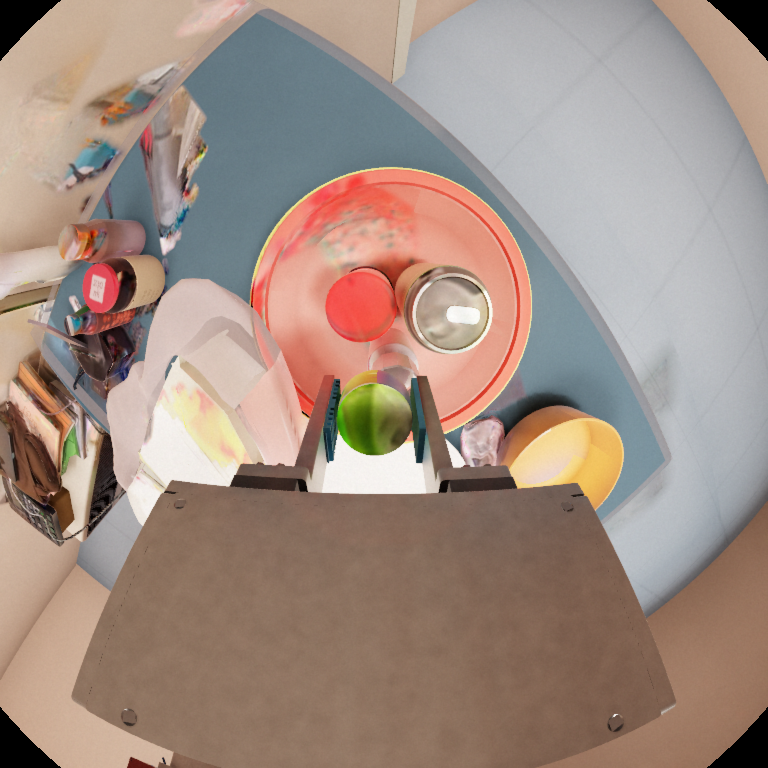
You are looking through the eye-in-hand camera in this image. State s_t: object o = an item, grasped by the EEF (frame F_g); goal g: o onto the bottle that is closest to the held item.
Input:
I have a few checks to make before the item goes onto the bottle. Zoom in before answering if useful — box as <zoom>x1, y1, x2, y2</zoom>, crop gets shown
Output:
<zoom>290, 340, 450, 500</zoom>
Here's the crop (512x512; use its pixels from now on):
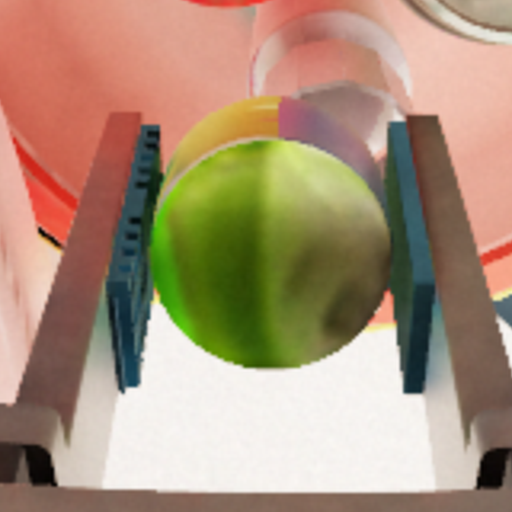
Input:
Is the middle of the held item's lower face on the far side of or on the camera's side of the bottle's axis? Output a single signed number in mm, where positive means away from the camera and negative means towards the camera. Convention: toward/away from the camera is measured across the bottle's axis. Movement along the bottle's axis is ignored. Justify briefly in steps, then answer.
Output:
Leading end at [272, 207], bottle at [338, 163]
Gap along the axis ≈ 21.6 mm
Pushed straight on, it lands at [273, 162]
Its miss has a component of 3.9 px towards the camera
Scale that way ≈ 4.71 px/mm
Offset = 3.9 / 4.71 = 0.8 mm
Answer: -0.8
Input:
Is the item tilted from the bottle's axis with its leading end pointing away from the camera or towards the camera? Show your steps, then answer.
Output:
Leading end at [272, 207]
30 mm back along its center line: [271, 252]
If it were straight, that would be at [271, 286]
The difference has a component of 32.4 px towards the camera
At about 5.79 px/mm, that's 32.4 / 5.79 = 5.6 mm
Its tail end leans asin(5.6 / 30) = 11° that way, so its leading end points away from the camera
Answer: Away
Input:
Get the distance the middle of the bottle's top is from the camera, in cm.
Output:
21.8 cm
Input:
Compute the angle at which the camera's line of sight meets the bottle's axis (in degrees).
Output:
22
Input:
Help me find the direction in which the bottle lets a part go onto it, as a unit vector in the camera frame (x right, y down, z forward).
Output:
[-0.02, -0.35, 0.94]
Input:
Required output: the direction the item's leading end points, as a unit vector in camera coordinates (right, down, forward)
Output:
[-0.02, -0.17, 0.99]
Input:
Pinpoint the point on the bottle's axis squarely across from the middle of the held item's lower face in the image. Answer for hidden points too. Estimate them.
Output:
[344, 207]
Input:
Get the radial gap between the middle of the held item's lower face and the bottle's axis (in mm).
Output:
12.8
